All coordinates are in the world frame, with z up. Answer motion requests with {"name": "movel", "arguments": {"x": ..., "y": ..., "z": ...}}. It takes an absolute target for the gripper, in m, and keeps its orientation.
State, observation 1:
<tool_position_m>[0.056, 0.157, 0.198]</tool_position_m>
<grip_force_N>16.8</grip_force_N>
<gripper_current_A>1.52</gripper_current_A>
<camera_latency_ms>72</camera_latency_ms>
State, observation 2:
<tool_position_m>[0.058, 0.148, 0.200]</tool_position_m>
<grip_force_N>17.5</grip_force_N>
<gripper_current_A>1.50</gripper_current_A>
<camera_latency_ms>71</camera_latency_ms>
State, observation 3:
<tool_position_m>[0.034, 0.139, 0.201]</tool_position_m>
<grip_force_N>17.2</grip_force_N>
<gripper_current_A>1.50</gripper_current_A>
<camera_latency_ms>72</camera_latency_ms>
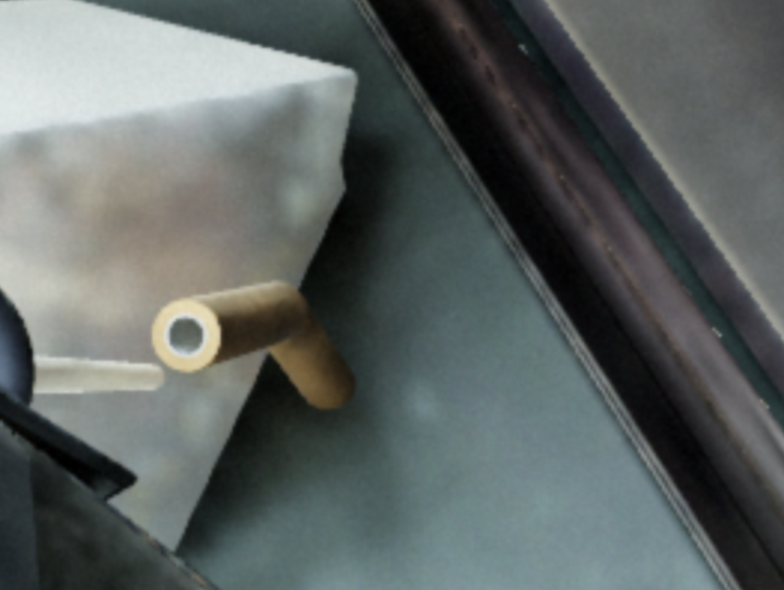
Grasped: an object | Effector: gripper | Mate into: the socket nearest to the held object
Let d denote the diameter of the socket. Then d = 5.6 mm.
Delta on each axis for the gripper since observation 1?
[-0.022, -0.018, 0.003]

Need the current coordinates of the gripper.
[0.034, 0.139, 0.201]

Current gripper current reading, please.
1.50 A
